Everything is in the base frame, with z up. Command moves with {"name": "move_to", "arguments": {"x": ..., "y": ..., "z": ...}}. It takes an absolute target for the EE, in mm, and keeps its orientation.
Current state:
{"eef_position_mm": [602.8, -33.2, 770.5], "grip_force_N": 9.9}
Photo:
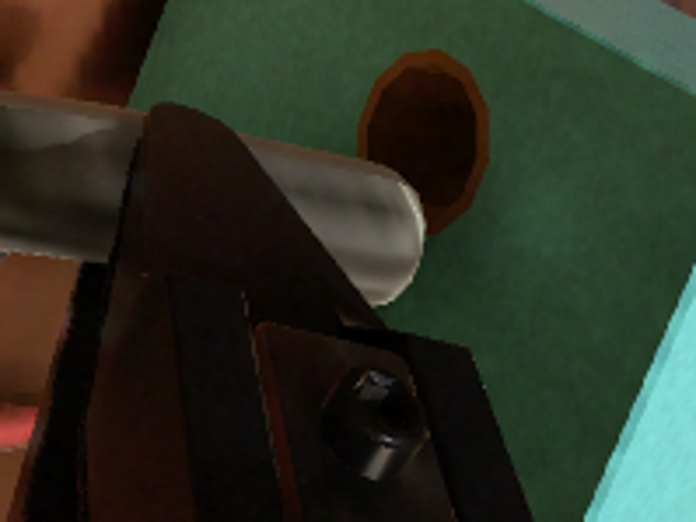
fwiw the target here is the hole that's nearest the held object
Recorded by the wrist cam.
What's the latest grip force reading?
9.9 N
